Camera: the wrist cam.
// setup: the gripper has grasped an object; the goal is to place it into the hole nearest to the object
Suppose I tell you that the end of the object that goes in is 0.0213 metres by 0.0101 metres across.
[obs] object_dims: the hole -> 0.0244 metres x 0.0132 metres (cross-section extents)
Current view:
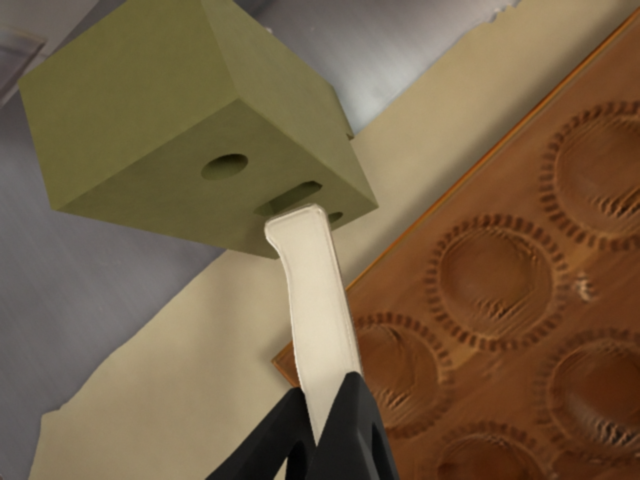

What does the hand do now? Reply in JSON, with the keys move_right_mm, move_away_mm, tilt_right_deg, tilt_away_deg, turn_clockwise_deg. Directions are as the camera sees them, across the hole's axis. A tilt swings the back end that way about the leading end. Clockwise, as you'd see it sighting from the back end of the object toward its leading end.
{"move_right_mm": -0.2, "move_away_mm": 0.1, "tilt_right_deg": 10, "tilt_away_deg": 6, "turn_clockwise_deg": 0}

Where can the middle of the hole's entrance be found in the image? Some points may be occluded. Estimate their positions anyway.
x=288, y=199

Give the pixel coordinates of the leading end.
x=294, y=213

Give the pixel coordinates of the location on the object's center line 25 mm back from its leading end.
x=308, y=282

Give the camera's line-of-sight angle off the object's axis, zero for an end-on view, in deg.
65

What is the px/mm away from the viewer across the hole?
1.0

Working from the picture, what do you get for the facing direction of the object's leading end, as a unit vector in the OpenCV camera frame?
[-0.20, -0.91, 0.36]

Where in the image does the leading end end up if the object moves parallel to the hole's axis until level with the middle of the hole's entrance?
x=288, y=198

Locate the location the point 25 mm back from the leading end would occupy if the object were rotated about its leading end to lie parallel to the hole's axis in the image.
x=321, y=280
